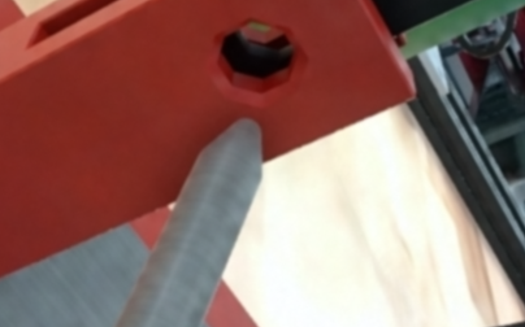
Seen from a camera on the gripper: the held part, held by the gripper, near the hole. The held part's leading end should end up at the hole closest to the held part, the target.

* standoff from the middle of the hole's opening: 8.2 mm
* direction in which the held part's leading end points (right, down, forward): [0.34, -0.63, 0.70]
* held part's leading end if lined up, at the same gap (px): x=253, y=107
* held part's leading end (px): x=248, y=127
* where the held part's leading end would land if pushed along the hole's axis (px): x=252, y=83
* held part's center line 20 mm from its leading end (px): x=178, y=283
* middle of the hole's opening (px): x=256, y=63
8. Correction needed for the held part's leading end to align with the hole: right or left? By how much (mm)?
right, 0.3 mm
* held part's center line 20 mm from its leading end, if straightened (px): x=236, y=268
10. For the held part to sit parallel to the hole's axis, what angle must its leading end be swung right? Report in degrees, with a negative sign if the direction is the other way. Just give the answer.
-13
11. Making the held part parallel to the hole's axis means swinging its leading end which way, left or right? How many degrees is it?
left, 13 degrees
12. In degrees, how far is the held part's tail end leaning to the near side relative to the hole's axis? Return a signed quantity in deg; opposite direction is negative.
-8
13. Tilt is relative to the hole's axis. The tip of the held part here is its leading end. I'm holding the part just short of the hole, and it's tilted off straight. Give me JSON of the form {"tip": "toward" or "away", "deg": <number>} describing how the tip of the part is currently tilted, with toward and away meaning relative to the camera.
{"tip": "toward", "deg": 8}
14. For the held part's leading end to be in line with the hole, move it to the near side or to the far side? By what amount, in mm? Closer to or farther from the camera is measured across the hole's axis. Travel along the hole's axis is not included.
near side, 2.3 mm
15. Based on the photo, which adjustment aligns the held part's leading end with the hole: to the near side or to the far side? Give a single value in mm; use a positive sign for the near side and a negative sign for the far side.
2.3
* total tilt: 15 degrees
